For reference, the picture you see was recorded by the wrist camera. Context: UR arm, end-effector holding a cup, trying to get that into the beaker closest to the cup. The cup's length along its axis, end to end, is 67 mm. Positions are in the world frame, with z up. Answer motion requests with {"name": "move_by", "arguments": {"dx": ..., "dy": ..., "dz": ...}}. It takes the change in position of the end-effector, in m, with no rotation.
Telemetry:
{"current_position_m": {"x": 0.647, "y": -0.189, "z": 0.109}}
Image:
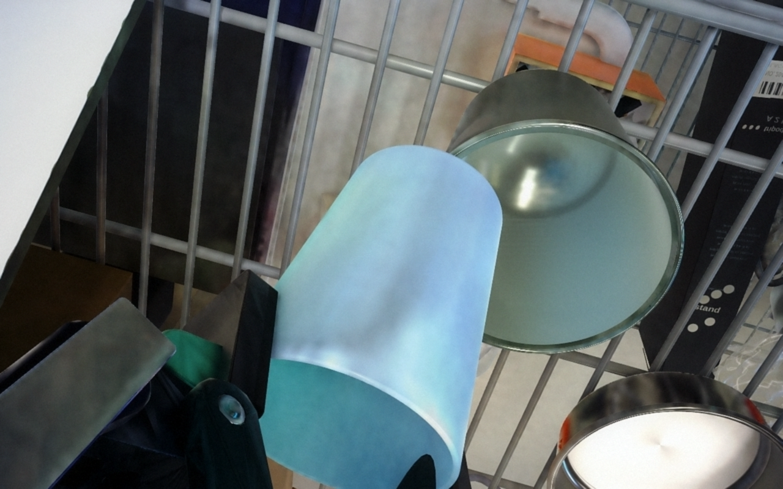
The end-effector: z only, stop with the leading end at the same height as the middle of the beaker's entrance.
{"name": "move_by", "arguments": {"dx": 0.000, "dy": 0.000, "dz": -0.011}}
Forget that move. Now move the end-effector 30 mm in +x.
{"name": "move_by", "arguments": {"dx": 0.030, "dy": 0.000, "dz": 0.000}}
